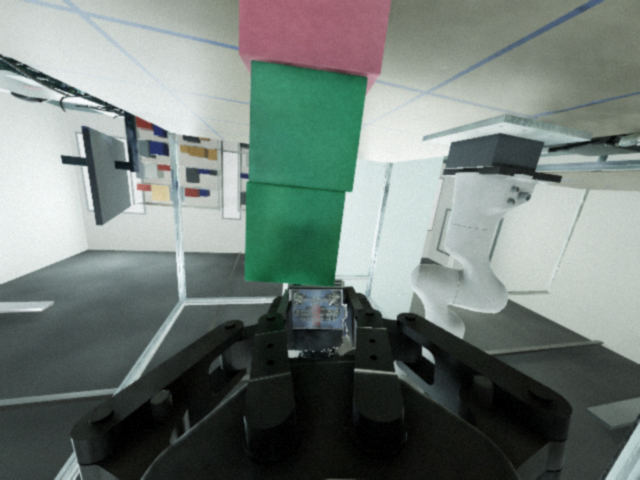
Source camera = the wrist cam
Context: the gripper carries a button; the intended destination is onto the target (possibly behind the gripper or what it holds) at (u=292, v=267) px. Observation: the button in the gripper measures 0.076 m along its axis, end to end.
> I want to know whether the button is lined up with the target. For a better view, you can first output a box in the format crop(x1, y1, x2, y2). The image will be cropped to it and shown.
crop(180, 190, 430, 440)
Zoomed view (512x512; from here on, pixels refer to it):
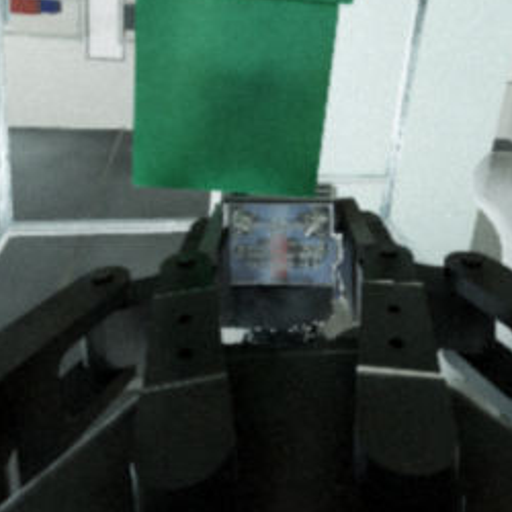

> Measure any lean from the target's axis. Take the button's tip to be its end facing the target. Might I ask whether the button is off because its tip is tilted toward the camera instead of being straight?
No

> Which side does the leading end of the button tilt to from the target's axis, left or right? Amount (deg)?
left, 6.5°

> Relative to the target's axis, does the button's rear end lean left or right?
right

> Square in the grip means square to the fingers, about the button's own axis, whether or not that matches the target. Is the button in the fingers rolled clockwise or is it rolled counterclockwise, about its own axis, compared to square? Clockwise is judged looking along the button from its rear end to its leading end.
counterclockwise

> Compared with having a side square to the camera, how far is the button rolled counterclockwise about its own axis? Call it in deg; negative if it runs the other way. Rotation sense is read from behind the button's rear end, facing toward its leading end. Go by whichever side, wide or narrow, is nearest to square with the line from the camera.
7.1

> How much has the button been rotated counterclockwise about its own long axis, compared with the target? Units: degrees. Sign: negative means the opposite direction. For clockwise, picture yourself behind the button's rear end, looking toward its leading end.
10.3

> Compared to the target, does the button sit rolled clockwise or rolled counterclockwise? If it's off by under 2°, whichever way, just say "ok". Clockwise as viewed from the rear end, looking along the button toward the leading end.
counterclockwise

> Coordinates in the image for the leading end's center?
(282, 190)

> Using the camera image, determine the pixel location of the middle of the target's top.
(230, 157)

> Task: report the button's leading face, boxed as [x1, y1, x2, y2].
[216, 182, 338, 200]

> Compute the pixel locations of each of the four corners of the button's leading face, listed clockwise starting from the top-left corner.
(216, 200), (236, 182), (338, 182), (338, 200)

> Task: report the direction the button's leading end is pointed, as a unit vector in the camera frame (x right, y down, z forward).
[-0.02, -1.00, -0.01]

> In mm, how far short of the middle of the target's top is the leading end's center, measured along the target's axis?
9 mm

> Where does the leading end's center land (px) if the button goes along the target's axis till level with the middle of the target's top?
(285, 163)

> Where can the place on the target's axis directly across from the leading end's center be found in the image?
(228, 185)
